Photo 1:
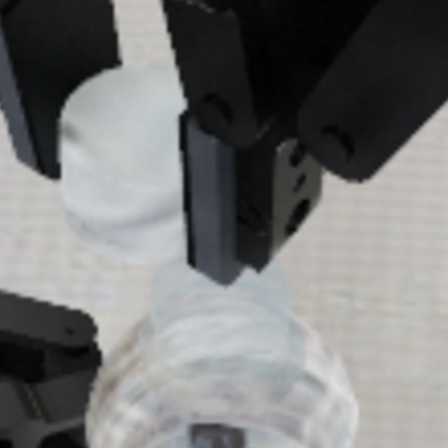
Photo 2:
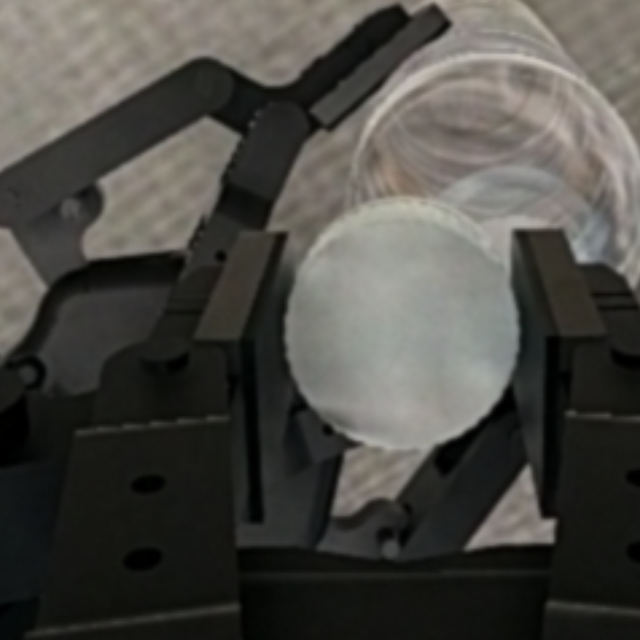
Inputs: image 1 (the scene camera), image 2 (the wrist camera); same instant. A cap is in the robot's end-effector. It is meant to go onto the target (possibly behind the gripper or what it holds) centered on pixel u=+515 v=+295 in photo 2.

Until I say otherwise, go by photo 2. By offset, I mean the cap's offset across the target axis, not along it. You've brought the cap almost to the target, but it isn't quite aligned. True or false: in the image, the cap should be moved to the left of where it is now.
False
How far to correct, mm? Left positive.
-16 mm
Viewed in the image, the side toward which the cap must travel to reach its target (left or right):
Right
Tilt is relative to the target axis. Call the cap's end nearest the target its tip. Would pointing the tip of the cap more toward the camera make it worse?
No
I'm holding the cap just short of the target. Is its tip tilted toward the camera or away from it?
Away from the camera.
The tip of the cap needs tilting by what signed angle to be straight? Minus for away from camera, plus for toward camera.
+8°
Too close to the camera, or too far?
Too close.
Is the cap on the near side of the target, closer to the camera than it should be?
Yes
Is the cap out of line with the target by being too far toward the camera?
Yes
